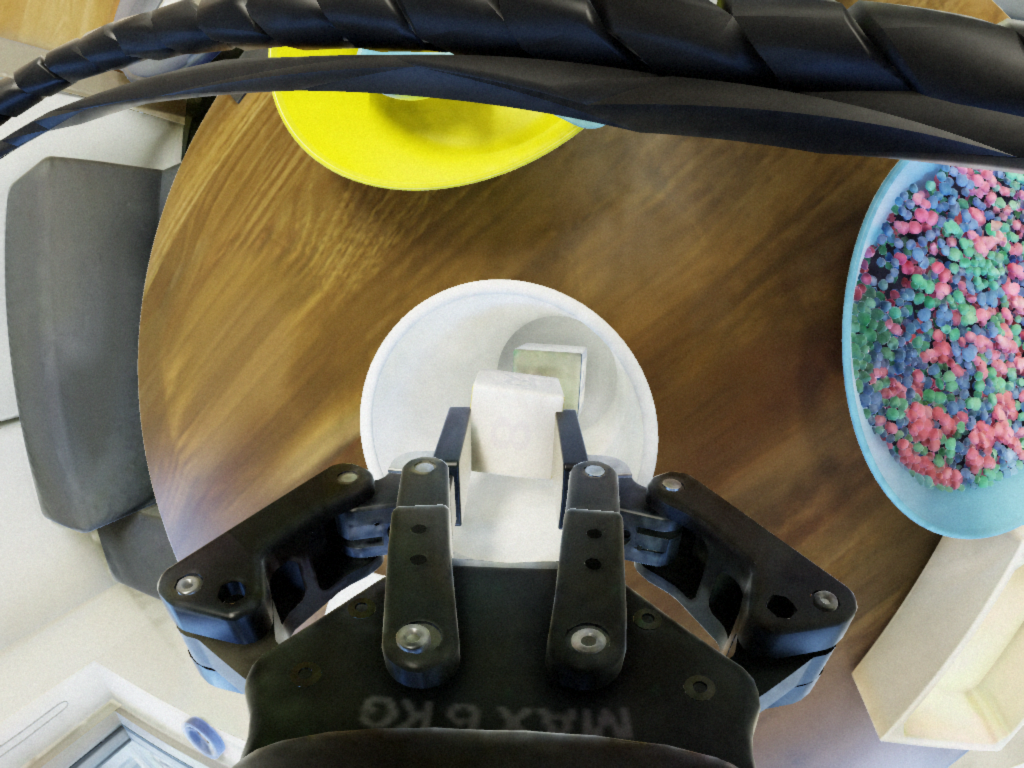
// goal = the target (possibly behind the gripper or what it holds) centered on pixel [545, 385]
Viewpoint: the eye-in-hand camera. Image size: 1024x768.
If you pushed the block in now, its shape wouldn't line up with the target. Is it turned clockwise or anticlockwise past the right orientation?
It's turned clockwise past it.
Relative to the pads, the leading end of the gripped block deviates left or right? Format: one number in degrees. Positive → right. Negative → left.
0
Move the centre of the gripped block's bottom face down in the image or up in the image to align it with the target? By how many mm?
up, 3.7 mm
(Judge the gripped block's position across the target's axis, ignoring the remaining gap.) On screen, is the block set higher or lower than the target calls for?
lower
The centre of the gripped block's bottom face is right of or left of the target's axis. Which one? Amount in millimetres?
left, 6.1 mm
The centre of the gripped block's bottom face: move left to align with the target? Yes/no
no
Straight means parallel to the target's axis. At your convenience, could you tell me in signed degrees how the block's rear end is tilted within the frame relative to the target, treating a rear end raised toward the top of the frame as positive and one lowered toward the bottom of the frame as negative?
-2°
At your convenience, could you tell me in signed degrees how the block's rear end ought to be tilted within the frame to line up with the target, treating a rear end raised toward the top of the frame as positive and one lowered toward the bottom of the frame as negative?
+2°
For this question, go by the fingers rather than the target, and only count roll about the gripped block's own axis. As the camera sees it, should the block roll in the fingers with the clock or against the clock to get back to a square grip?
against the clock
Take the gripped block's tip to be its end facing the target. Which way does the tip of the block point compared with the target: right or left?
Left
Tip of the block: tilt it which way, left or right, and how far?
12° to the right
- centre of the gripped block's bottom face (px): (514, 410)
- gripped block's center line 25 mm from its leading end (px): (513, 431)
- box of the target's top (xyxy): [509, 348, 582, 422]
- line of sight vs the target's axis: 15°
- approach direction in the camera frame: [0.23, -0.18, 0.96]
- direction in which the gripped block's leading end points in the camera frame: [0.02, -0.22, 0.98]
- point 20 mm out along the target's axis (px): (536, 395)
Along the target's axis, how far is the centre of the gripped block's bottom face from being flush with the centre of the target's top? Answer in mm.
Can't tell exactly when looking along the axis: about 29 to 52 mm. A look from the side would settle it.
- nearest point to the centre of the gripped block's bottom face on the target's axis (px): (530, 401)
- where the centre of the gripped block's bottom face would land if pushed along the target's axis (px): (531, 393)
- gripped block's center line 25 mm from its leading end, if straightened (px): (496, 428)
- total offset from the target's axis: 7.1 mm
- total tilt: 12°
